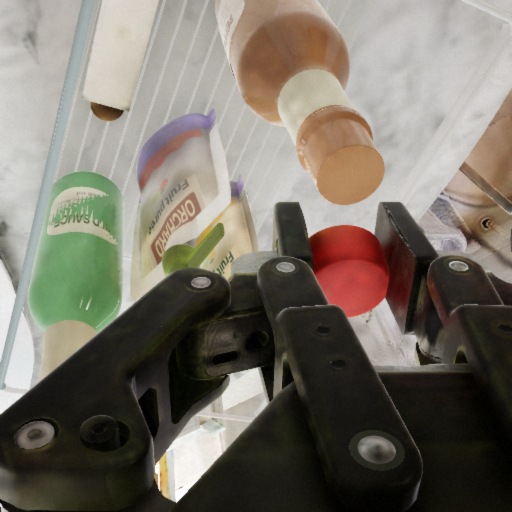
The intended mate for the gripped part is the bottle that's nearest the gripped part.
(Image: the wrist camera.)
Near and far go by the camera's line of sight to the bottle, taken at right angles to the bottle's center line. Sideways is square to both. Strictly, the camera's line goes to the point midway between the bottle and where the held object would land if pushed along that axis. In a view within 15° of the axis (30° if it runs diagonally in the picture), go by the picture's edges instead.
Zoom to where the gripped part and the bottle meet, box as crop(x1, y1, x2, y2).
crop(200, 100, 410, 310)
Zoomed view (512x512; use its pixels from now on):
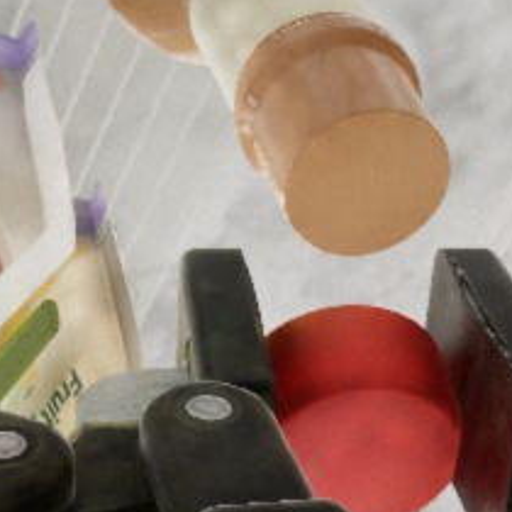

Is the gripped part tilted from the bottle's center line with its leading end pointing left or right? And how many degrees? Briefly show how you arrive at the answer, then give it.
Leading end at x=338, y=386
10 mm back along its center line: x=349, y=448
If it were straight, that would be at x=361, y=443
The difference has a component of 12.2 px left
At about 9.02 px/mm, that's 12.2 / 9.02 = 1.4 mm
Its tail end leans asin(1.4 / 10) = 8° that way, so its leading end points right
Answer: 8° right

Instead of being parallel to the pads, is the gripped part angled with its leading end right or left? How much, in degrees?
1° right

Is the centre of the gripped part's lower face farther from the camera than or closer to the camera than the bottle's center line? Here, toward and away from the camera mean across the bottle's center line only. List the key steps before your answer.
Leading end at x=338, y=386, bottle at x=367, y=186
Gap along the axis ≈ 30.7 mm
Pushed straight on, it lands at x=280, y=238
Its miss has a component of 11.3 px farther from the camera
Scale that way ≈ 6.09 px/mm
Offset = 11.3 / 6.09 = 1.9 mm
Answer: farther

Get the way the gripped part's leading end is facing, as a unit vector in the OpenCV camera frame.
[-0.03, -0.69, 0.72]

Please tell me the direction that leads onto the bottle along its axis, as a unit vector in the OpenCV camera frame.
[-0.15, -0.64, 0.76]
